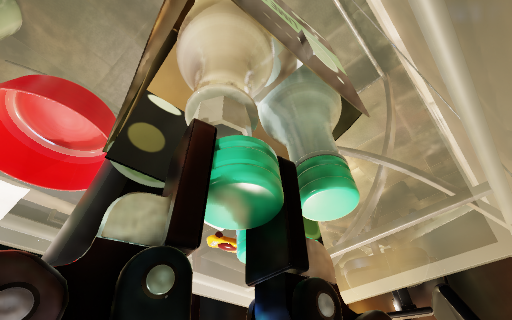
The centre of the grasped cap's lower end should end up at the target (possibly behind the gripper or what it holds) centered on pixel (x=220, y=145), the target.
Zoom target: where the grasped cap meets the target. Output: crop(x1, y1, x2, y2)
crop(170, 50, 350, 230)
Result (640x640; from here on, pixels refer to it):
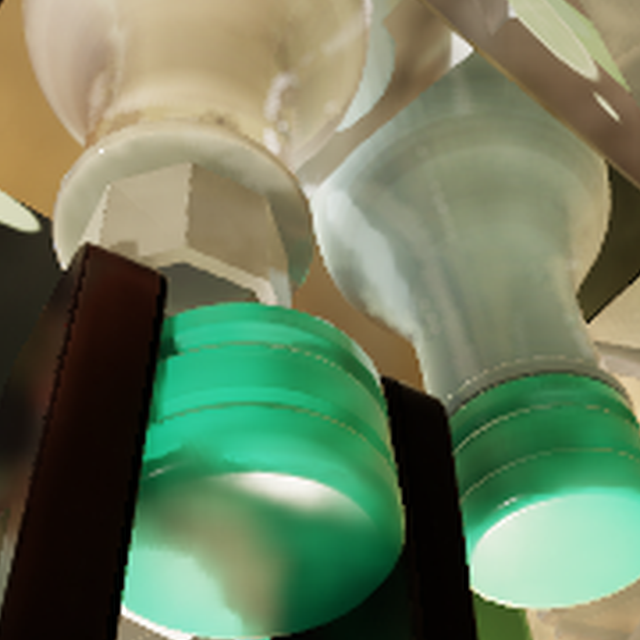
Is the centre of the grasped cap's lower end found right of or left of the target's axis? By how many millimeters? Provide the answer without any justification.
Right, 5.9 mm
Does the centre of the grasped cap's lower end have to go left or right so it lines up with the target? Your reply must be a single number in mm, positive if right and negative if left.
-5.9
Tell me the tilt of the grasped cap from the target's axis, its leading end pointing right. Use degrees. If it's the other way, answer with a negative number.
-1
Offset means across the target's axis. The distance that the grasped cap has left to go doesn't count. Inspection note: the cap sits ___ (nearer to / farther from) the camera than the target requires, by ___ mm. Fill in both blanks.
Farther from, 4.7 mm
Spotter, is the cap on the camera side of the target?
No
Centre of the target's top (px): (179, 340)
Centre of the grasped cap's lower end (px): (242, 410)
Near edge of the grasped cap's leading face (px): (250, 298)
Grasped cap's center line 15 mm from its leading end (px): (245, 545)
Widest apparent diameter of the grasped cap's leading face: 284 px
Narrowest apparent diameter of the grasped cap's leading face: 199 px
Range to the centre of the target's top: 8.2 cm
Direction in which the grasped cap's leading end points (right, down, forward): [-0.06, -0.70, 0.72]
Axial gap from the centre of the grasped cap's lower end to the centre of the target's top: 3.8 mm
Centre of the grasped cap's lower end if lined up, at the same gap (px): (177, 370)
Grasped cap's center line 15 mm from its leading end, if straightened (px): (243, 546)
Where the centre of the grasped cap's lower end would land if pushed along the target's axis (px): (242, 381)
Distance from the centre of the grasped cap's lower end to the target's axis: 7.6 mm
